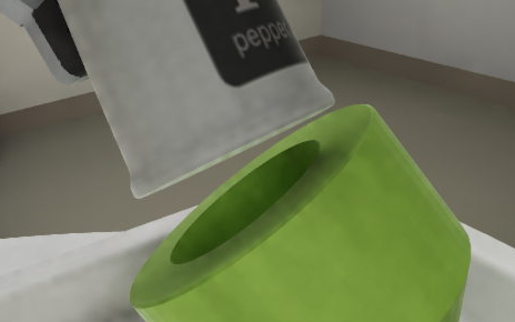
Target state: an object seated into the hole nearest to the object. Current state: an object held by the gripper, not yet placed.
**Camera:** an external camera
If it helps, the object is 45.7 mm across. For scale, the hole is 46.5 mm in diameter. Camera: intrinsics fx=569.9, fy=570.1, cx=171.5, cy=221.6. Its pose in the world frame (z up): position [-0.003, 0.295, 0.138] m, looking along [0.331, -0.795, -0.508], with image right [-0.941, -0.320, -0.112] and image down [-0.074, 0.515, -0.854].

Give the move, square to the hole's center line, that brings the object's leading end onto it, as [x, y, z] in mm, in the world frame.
[10.3, -14.3, -8.8]
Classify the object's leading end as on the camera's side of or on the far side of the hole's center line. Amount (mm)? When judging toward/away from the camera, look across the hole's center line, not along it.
camera's side, 18.9 mm
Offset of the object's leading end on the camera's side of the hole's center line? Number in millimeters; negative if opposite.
18.9
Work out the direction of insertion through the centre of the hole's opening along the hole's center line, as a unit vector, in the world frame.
[-0.61, 0.05, -0.79]
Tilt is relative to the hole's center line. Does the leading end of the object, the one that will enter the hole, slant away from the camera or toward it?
toward
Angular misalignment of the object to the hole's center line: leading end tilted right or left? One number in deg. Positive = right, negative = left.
-14
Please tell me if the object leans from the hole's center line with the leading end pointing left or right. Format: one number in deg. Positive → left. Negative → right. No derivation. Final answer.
14
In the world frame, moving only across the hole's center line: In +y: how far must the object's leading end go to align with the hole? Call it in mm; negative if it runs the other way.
-14.3
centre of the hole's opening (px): (241, 200)
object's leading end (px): (233, 153)
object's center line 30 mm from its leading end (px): (172, 23)
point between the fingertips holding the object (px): (171, 13)
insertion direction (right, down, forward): [0.64, 0.75, 0.16]
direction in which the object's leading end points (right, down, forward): [0.43, 0.90, 0.04]
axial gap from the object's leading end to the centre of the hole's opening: 13.1 mm
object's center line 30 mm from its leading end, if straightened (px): (141, 40)
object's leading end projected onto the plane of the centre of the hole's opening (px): (271, 200)
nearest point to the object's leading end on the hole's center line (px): (208, 160)
